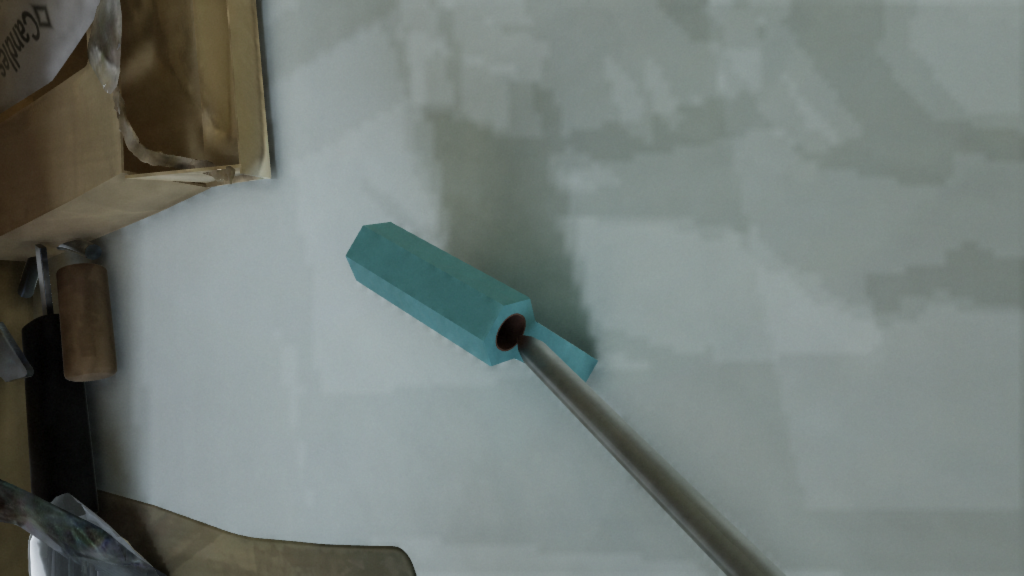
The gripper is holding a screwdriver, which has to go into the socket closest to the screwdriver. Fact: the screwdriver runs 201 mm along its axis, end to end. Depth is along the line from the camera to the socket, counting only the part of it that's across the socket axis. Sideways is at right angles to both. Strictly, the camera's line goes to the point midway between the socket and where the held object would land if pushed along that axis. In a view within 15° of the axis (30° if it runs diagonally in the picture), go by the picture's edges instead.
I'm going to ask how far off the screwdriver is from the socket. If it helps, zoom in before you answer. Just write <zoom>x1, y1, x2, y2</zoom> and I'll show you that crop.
<zoom>460, 270, 630, 440</zoom>
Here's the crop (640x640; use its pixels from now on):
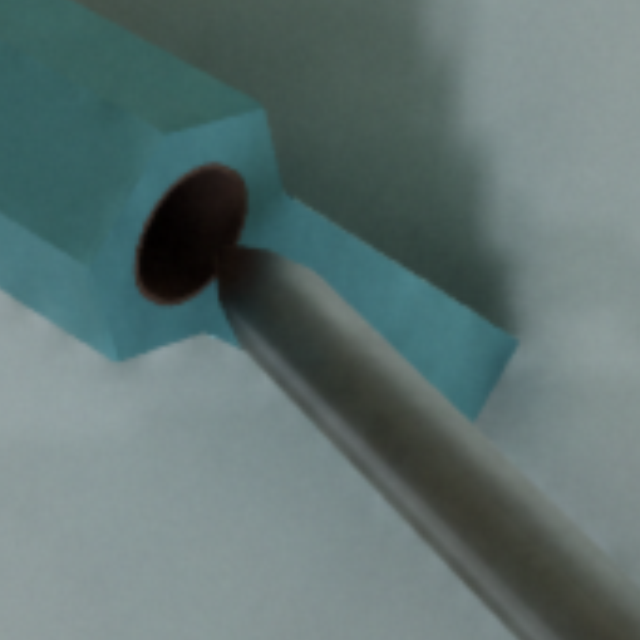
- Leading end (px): (225, 256)
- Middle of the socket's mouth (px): (191, 235)
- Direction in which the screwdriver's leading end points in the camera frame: [-0.42, -0.39, 0.82]
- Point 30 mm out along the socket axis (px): (593, 472)
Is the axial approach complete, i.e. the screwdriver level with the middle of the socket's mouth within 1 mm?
Yes
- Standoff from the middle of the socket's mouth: 0.5 mm
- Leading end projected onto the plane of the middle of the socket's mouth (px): (219, 252)
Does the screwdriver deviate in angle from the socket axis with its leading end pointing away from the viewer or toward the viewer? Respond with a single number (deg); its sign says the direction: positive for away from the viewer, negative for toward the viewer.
20
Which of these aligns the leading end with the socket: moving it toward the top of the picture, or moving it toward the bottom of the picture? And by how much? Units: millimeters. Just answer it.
Up, 0.1 mm
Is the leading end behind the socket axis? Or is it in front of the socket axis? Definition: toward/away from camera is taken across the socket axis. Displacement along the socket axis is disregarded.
Behind
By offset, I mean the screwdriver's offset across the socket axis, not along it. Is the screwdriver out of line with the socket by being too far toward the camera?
No
